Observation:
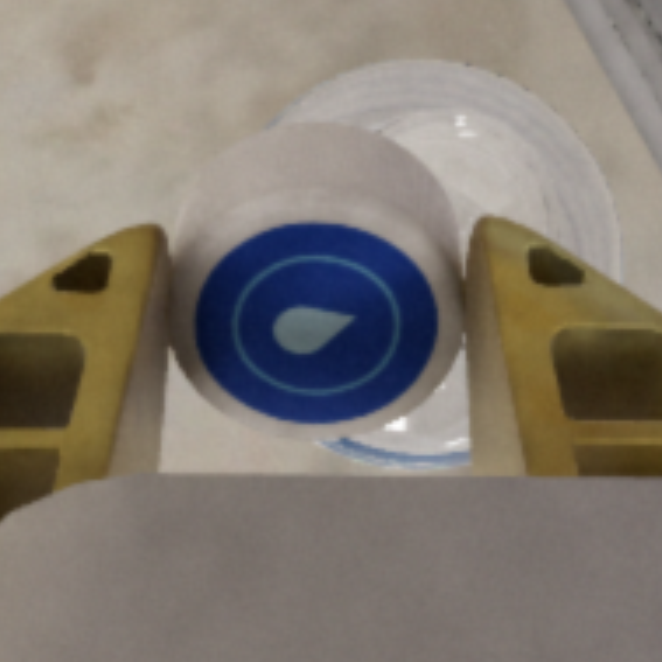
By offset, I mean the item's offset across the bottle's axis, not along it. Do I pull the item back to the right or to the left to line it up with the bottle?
right
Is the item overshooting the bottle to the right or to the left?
left
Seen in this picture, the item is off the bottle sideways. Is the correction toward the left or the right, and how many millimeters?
Toward the right, 15.5 mm
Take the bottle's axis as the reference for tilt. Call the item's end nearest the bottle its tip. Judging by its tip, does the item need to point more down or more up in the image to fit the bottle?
down
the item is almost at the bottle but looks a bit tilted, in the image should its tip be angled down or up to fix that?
its tip should be angled down.
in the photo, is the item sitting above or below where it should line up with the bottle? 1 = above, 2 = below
2
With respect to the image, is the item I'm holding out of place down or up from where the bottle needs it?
down
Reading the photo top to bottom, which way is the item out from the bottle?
Toward the bottom
